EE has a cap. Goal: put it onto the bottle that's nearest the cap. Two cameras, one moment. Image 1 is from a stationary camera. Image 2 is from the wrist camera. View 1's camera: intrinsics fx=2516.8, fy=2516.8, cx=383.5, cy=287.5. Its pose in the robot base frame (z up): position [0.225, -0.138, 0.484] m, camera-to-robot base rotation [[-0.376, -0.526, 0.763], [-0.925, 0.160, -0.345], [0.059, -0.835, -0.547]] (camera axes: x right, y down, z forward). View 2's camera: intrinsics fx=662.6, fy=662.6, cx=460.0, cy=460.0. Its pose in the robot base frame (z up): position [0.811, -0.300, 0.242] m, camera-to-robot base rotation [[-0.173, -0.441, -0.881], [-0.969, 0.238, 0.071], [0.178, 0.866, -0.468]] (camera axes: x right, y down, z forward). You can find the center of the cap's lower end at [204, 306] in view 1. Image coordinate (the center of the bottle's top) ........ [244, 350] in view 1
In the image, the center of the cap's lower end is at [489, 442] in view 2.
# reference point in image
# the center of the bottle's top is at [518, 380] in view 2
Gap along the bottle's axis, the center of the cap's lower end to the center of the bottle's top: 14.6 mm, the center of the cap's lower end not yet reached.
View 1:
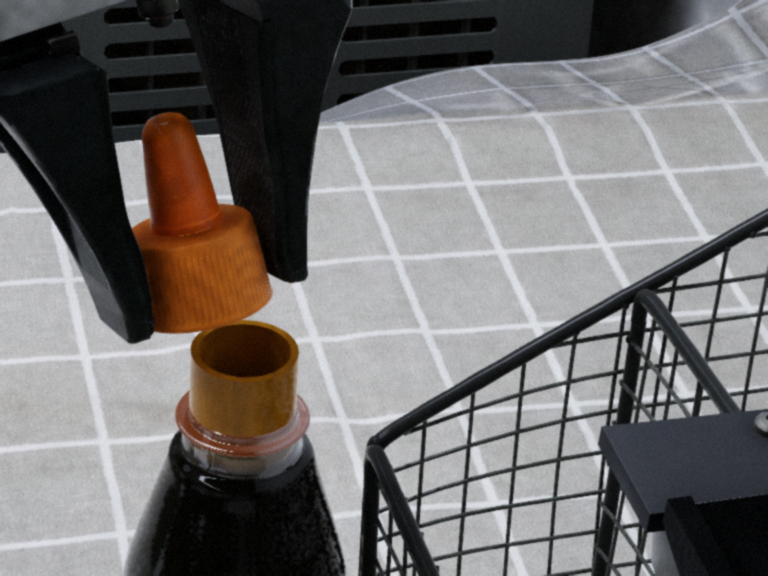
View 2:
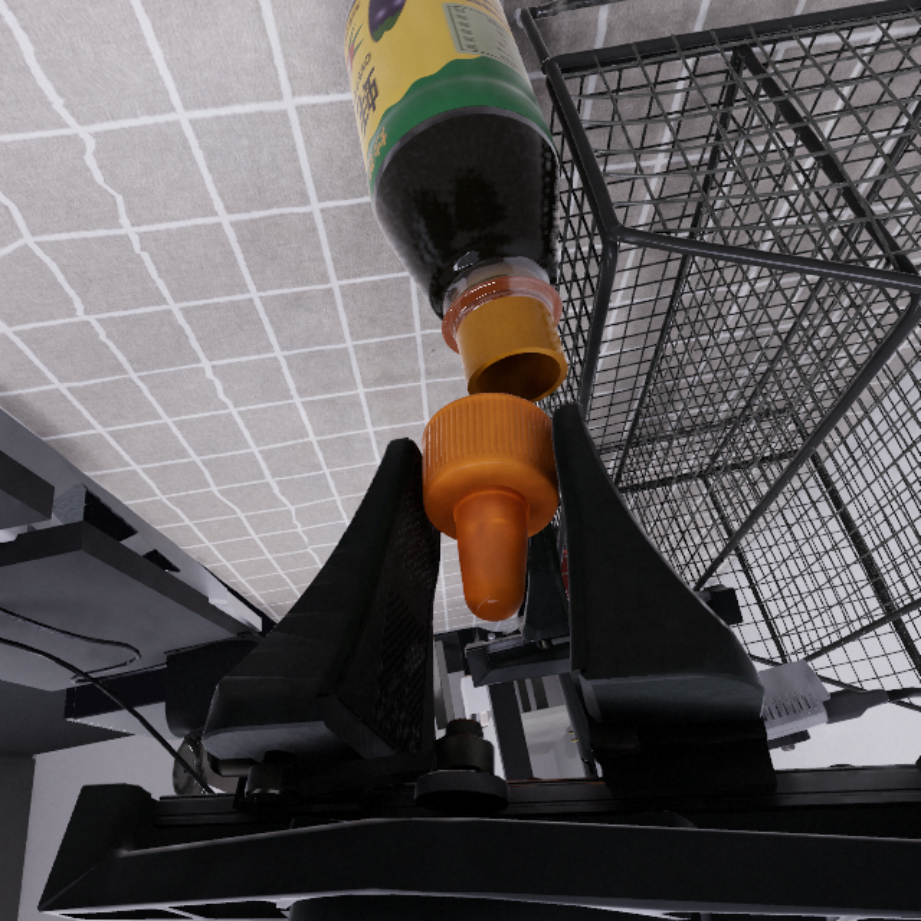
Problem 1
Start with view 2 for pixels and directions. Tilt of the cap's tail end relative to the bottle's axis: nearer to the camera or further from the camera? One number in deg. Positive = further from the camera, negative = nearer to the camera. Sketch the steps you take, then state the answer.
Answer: If it were straight, the cap would be seen about 61° from end-on
It's seen about 45° from end-on
Its tail end leans 61 - 45 = 16° nearer to the camera, so its leading end points further from the camera
=> -16
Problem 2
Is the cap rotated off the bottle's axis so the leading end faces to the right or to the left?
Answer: Right
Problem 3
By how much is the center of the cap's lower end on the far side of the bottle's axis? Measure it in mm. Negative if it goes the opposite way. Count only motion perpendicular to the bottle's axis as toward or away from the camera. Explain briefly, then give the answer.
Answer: View 2: leading end at [489, 442], bottle at [518, 380]
View 1: leading end at [204, 306], bottle at [244, 350]
Let g be the gap along the axis, d the offset away from view 2's camera, and s the offset to the right in view 2
s ≈ -10.4 mm
In view 2 it looks 12.3 mm out along the axis: 0.83 g + 0.55 d + 0.02 s = 12.3
In view 1 it looks 9.5 mm out along the axis: 0.82 g - 0.53 d + 0.21 s = 9.5
Solving: g = 14.7 mm, d = 0.6 mm
=> 0.6
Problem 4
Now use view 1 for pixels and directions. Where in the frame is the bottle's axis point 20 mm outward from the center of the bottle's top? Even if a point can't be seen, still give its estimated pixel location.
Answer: [247, 277]
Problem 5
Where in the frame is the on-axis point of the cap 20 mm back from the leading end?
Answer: [187, 224]
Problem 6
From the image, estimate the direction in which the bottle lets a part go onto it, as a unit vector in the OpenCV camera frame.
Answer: [-0.06, 0.84, 0.55]
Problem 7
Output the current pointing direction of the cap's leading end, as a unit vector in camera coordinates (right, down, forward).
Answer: [0.17, 0.92, 0.34]
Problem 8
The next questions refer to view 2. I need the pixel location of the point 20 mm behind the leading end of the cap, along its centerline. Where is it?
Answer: [491, 507]
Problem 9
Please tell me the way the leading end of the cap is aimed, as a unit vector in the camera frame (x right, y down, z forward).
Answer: [0.00, -0.73, 0.69]
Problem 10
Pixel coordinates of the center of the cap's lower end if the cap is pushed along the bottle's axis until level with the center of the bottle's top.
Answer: [477, 392]
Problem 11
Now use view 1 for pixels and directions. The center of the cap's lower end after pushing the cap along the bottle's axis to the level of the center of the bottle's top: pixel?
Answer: [203, 359]
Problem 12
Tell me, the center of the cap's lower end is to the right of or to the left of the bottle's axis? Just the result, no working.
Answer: Left
